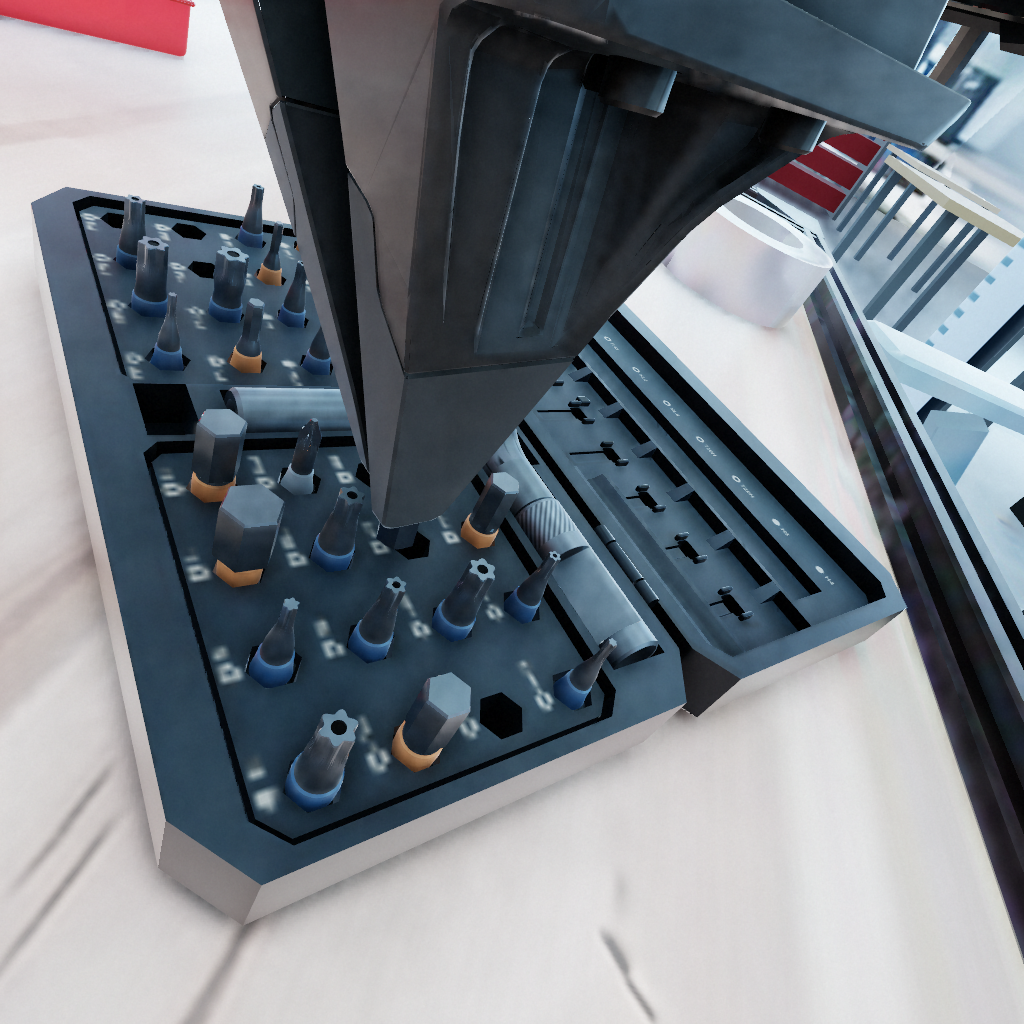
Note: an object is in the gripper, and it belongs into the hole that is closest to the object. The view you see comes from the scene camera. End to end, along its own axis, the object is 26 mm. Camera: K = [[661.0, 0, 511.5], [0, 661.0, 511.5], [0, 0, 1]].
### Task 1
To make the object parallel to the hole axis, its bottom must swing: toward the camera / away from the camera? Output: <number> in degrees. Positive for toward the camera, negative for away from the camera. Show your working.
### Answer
Bottom at [394, 537]
10 mm back along its center line: [406, 494]
If it were straight, that would be at [411, 498]
The difference has a component of 1.9 px away from the camera
At about 3.93 px/mm, that's 1.9 / 3.93 = 0.5 mm
Its back end leans asin(0.5 / 10) = 3° that way, so its bottom points toward the camera
Answer: -3

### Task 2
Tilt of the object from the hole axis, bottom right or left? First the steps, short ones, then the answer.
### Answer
Bottom at [394, 537]
10 mm back along its center line: [406, 494]
If it were straight, that would be at [411, 498]
The difference has a component of 5.6 px left
At about 6.05 px/mm, that's 5.6 / 6.05 = 0.9 mm
Its back end leans asin(0.9 / 10) = 5° that way, so its bottom points right
Answer: right

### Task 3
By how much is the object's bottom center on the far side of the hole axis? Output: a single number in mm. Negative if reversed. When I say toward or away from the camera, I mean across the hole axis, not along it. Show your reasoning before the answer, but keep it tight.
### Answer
Bottom at [394, 537], hole at [410, 543]
Gap along the axis ≈ 2.8 mm
Pushed straight in, it lands at [390, 548]
Its miss has a component of 12.3 px toward the camera
Scale that way ≈ 3.94 px/mm
Offset = 12.3 / 3.94 = 3.1 mm
Answer: -3.1

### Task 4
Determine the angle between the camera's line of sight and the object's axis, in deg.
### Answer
48°
